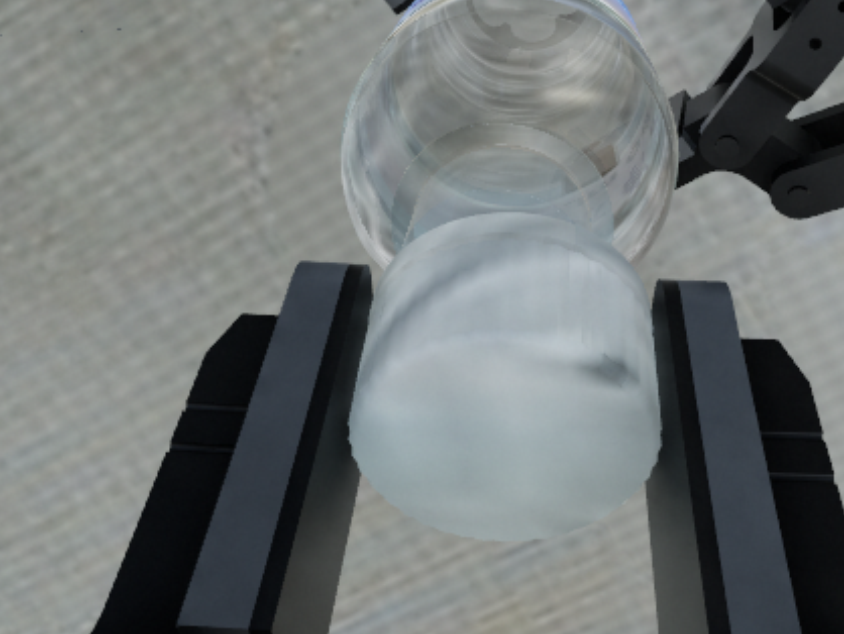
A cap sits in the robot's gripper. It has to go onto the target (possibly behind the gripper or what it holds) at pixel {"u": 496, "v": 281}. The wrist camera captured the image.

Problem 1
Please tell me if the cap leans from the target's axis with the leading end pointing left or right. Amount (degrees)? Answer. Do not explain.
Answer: Left, 2°
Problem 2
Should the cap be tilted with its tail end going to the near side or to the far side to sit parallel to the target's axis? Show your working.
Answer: If it were straight, the cap would be seen about 30° from end-on
It's seen about 46° from end-on
Its tail end leans 46 - 30 = 16° to the far side, so its leading end points to the near side
So: Near side
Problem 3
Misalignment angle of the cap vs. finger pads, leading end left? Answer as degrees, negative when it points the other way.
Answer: 1
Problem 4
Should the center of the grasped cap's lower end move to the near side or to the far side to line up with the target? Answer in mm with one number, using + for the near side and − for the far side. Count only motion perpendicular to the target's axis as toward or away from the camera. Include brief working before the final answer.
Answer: Leading end at (511, 323), target at (496, 281)
Gap along the axis ≈ 14.9 mm
Pushed straight on, it lands at (516, 262)
Its miss has a component of 21.4 px to the near side
Scale that way ≈ 7.33 px/mm
Offset = 21.4 / 7.33 = 2.9 mm
So: -2.9
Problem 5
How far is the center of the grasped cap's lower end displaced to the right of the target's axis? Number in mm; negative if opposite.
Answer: 2.2
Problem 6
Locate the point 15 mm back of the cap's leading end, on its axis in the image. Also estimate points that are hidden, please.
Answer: (507, 439)
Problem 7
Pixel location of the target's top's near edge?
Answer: (505, 187)
